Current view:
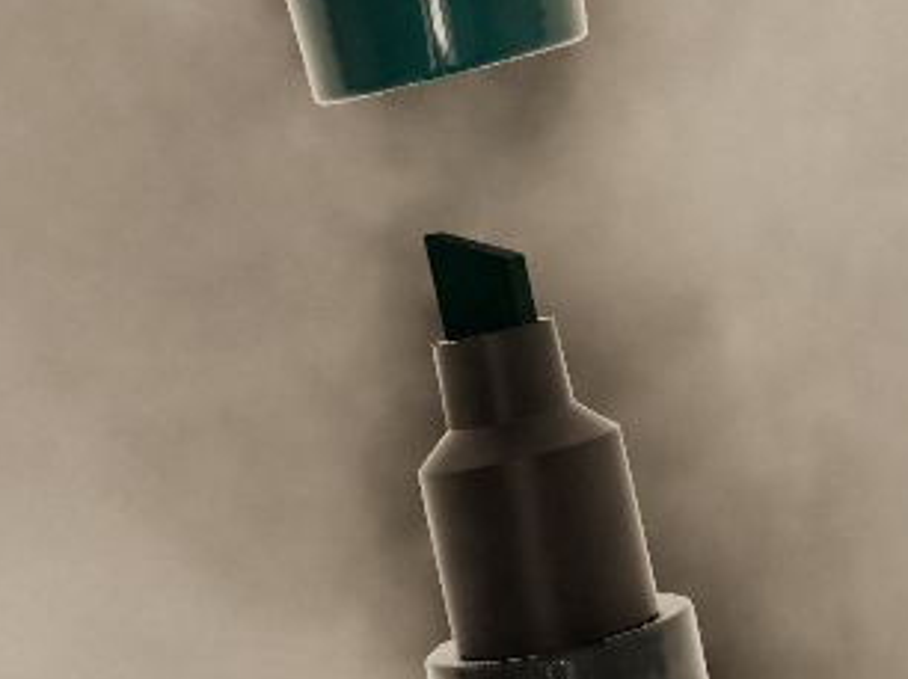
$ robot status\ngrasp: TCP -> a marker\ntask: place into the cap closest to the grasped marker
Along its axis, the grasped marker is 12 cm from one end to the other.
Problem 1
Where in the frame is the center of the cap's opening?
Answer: (451, 72)
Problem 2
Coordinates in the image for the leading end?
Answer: (456, 227)
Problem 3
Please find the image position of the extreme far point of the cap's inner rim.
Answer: (450, 70)
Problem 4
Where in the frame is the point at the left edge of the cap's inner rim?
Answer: (338, 100)
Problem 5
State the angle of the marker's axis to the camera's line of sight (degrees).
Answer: 89°
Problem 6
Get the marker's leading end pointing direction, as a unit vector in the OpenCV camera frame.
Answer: [-0.23, -0.94, -0.24]
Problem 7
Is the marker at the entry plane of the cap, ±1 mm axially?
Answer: No
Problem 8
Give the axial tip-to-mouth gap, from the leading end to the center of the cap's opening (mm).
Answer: 8.2 mm
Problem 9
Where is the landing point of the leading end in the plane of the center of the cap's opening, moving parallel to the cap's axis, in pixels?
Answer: (424, 81)
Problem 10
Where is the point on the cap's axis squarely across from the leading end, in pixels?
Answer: (482, 213)
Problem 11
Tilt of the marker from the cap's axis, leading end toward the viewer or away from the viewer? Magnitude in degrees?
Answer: Away, 6°
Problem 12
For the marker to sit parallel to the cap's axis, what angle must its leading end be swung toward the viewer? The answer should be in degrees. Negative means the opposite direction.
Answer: 6
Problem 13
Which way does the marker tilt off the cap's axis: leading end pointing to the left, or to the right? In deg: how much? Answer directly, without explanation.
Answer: 0°
